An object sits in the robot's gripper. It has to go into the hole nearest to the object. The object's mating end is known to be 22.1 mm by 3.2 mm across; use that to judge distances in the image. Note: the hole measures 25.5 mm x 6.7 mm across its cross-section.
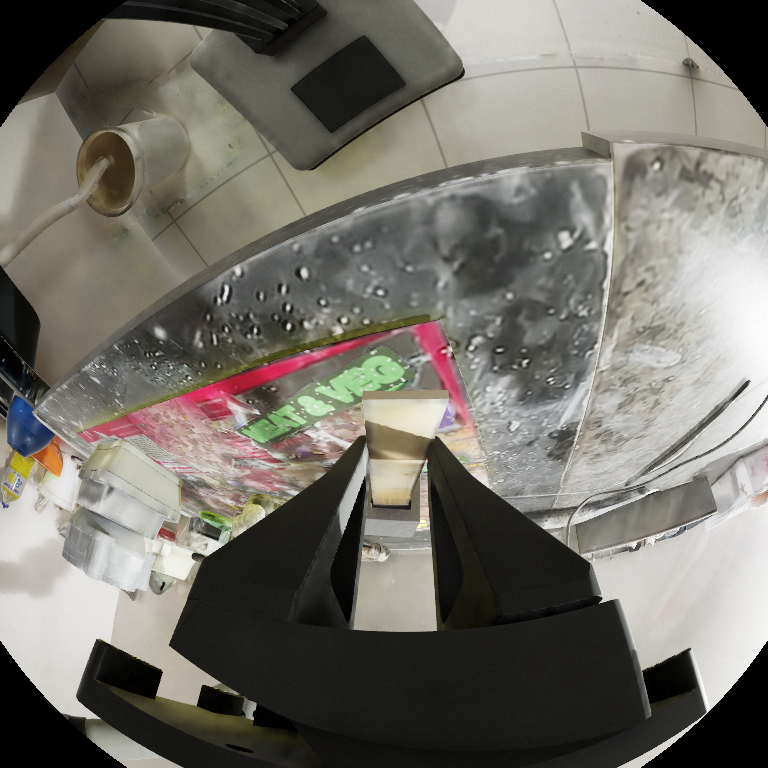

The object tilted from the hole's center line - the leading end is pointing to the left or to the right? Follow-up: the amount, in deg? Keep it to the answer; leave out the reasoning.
0°

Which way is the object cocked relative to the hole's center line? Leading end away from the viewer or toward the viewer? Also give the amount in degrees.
6° away

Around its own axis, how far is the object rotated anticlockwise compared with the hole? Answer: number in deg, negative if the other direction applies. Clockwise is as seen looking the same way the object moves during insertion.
3
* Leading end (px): (390, 502)
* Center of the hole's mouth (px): (391, 503)
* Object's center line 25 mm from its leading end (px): (391, 493)
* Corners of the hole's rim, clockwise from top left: (371, 497), (411, 500), (410, 509), (370, 507)
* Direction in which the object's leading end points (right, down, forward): [0.00, 0.55, 0.84]
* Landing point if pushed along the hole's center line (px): (390, 503)
